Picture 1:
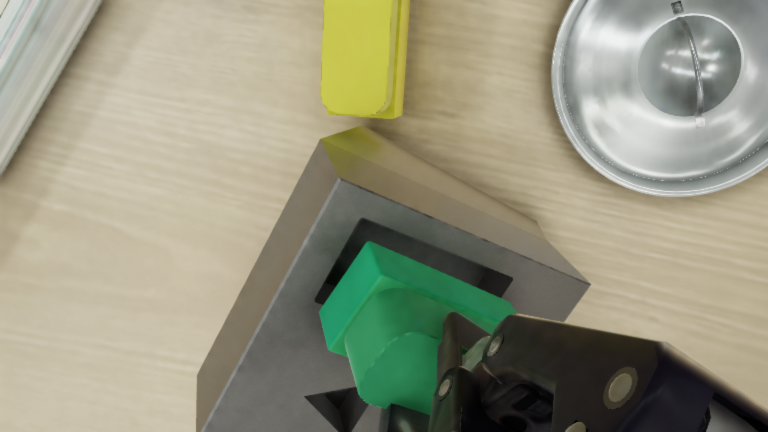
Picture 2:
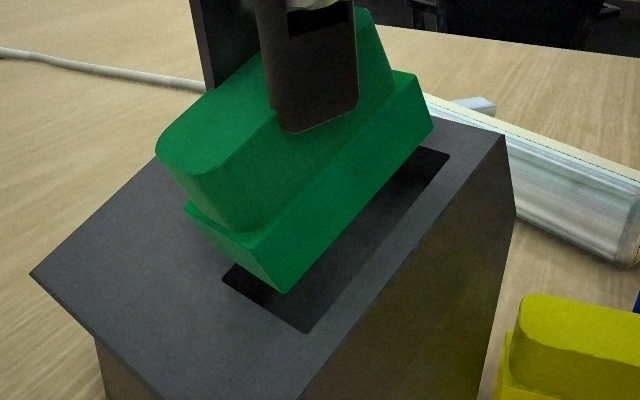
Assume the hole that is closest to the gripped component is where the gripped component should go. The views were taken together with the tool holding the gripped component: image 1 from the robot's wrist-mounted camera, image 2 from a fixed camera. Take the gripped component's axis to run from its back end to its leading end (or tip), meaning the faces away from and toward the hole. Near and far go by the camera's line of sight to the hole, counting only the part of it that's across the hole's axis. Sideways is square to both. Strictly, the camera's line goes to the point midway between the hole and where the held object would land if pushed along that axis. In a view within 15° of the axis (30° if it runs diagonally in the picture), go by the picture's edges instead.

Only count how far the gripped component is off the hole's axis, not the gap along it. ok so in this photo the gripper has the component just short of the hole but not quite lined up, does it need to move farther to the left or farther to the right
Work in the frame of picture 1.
farther to the right

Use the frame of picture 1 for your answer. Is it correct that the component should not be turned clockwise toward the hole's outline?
Yes

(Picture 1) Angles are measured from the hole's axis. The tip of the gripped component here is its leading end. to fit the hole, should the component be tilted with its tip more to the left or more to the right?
left

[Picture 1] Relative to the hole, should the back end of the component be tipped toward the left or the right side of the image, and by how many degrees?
Toward the right side, 2 degrees

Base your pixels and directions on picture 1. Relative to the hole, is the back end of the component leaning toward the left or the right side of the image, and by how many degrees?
Toward the left side, 2 degrees

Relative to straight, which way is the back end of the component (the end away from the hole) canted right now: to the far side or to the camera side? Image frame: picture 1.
Far side

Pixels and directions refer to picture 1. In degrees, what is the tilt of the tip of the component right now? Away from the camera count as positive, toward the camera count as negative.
-3°
